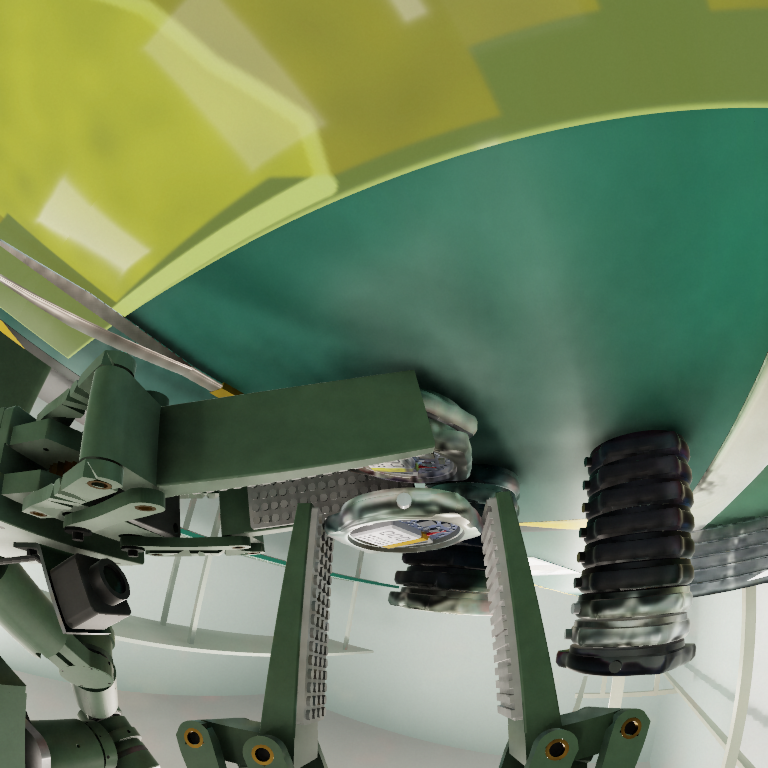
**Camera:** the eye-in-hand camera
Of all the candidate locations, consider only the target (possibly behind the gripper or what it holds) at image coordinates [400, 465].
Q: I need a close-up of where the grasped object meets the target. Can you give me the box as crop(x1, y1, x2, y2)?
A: crop(290, 350, 550, 610)
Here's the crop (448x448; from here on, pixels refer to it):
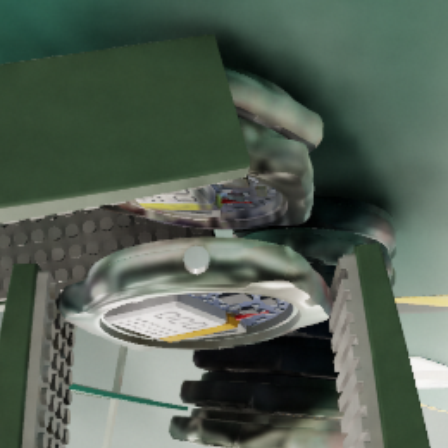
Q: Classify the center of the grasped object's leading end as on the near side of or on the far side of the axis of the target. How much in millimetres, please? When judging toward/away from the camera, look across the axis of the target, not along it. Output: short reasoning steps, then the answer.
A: Leading end at (198, 278), target at (190, 199)
Gap along the axis ≈ 14.4 mm
Pushed straight on, it lands at (208, 208)
Its miss has a component of 6.6 px to the far side
Scale that way ≈ 1.59 px/mm
Offset = 6.6 / 1.59 = 4.2 mm
=> far side, 4.2 mm
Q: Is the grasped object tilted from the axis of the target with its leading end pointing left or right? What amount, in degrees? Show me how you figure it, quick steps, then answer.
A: Leading end at (198, 278)
10 mm back along its center line: (200, 327)
If it were straight, that would be at (191, 328)
The difference has a component of 8.6 px right
At about 5.33 px/mm, that's 8.6 / 5.33 = 1.6 mm
Its tail end leans asin(1.6 / 10) = 9° that way, so its leading end points left
=> left, 9°
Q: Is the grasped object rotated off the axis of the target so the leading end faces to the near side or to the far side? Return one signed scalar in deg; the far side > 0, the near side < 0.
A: +9
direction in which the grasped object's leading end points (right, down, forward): [-0.01, -0.78, 0.63]
